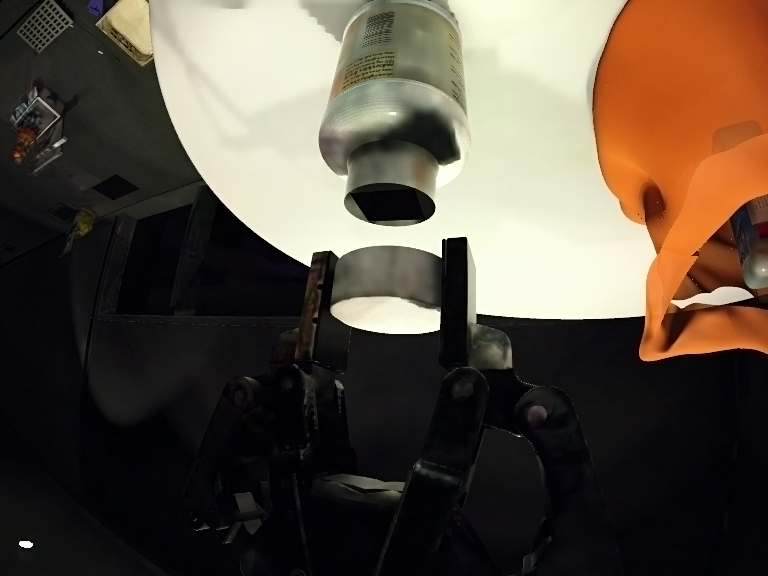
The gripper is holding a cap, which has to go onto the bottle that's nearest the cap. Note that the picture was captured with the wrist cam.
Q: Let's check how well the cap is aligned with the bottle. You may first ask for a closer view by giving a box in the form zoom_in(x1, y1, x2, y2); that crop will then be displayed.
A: zoom_in(290, 150, 510, 370)
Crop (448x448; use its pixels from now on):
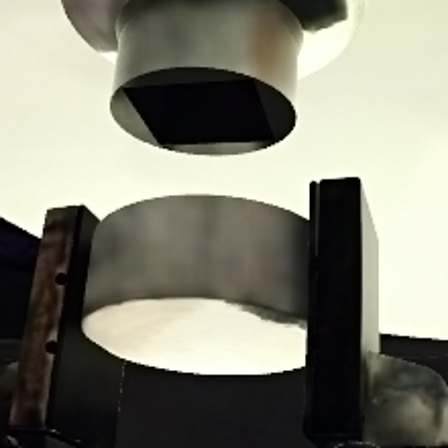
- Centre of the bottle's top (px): (202, 116)
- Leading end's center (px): (213, 252)
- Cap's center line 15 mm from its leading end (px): (206, 341)
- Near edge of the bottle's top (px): (205, 66)
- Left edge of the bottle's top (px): (108, 110)
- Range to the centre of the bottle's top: 12.2 cm
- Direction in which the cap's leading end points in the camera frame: [0.08, -0.93, 0.37]
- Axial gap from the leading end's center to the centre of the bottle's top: 21.4 mm
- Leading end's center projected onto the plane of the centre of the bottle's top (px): (222, 134)
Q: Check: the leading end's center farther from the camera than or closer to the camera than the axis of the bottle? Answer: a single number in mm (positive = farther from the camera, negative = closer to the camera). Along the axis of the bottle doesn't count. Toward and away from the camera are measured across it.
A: +6.0
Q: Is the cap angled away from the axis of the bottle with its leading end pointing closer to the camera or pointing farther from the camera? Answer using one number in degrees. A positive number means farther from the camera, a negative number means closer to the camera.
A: +6.5
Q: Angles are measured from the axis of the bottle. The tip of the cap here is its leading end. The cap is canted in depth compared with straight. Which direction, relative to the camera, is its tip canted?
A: Away from the camera
